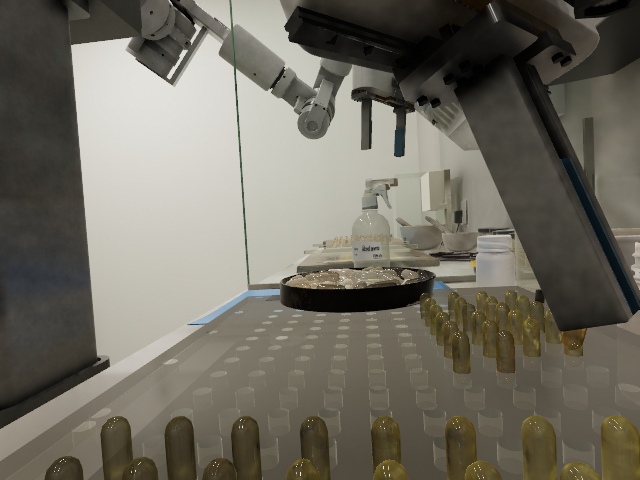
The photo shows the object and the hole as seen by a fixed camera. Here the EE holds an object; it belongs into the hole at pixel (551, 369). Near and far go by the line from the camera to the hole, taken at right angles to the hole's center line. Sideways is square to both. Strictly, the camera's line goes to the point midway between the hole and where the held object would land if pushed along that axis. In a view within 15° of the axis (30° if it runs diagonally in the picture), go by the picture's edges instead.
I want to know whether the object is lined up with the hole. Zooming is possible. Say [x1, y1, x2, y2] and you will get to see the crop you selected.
[530, 310, 630, 410]
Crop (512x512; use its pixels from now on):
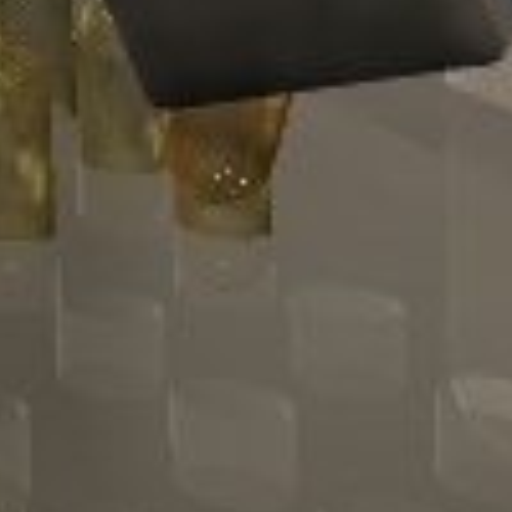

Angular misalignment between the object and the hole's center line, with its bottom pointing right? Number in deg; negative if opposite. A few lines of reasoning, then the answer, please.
Bottom at x=205, y=198
10 mm back along its center line: x=241, y=63
If it were straight, that would be at x=201, y=52
The difference has a component of 39.8 px right
At about 18.0 px/mm, that's 39.8 / 18.0 = 2.2 mm
Its back end leans asin(2.2 / 10) = 13° that way, so its bottom points left
Final answer: -13
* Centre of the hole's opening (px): x=108, y=304
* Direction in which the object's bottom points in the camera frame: [-0.08, 0.97, 0.24]
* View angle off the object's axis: 68°
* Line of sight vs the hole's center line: 70°

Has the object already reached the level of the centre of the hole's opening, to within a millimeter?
No
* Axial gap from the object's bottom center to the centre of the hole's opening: 8.4 mm
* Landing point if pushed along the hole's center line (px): x=209, y=321
